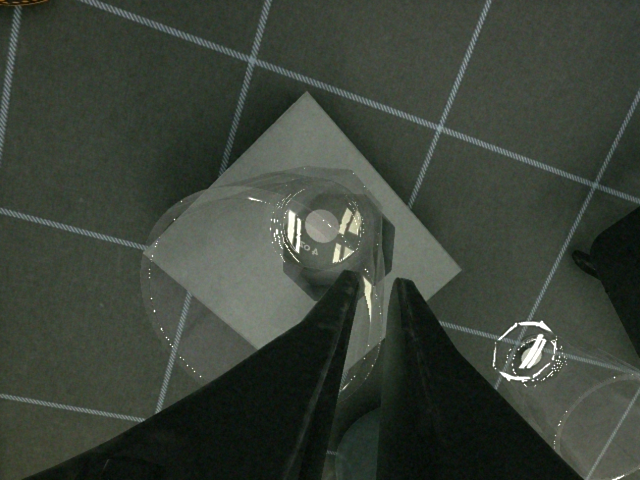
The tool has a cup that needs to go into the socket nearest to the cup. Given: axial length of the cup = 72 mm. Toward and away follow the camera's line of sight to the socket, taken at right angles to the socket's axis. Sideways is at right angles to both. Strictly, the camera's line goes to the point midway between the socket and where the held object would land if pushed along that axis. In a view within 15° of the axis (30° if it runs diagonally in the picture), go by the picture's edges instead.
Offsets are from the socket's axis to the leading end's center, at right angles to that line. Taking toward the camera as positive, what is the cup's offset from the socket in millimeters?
19 mm
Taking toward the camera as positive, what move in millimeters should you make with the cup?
-19 mm
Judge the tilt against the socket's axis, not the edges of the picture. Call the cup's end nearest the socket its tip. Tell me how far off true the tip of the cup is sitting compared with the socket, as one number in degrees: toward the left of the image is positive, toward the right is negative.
-22.5°
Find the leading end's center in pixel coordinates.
[326, 221]
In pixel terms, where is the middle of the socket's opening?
[339, 249]
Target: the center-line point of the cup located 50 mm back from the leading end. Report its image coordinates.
[283, 274]
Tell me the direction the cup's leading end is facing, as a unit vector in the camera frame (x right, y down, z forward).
[0.27, -0.36, 0.89]
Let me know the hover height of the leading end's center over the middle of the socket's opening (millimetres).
16 mm
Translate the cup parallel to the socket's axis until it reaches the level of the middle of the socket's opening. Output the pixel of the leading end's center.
[321, 213]
